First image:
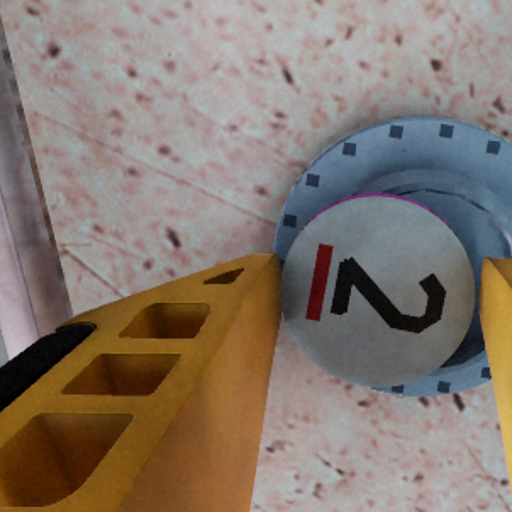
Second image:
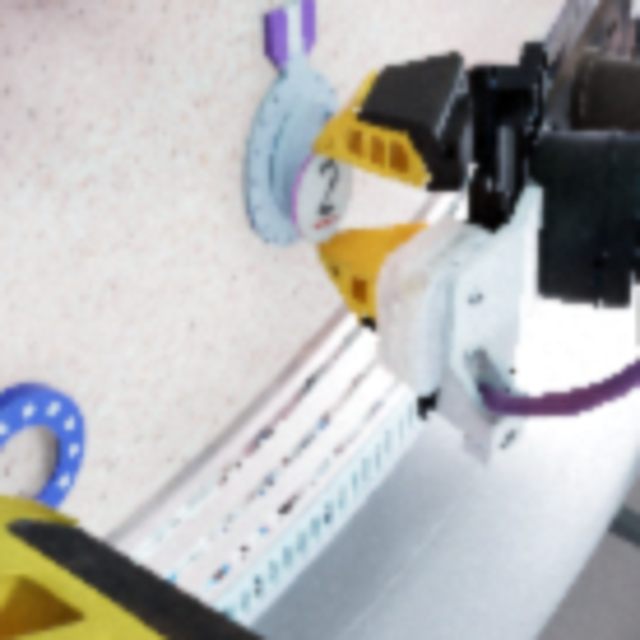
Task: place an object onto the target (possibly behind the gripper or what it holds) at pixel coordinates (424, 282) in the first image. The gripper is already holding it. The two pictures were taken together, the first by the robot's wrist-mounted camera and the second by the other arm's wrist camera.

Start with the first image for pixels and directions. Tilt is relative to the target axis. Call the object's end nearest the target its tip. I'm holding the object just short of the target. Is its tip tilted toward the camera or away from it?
Away from the camera.
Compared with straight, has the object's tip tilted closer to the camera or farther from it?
Farther from the camera.
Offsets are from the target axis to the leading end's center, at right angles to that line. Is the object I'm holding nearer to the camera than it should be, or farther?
It's nearer than it should be.
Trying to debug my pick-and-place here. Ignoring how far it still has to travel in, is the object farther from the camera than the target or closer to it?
Closer
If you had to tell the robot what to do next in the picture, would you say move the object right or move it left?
I'd say move it right.
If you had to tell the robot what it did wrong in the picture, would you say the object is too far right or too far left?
I'd say it's too far left.
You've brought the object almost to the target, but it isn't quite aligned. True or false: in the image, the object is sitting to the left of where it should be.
True
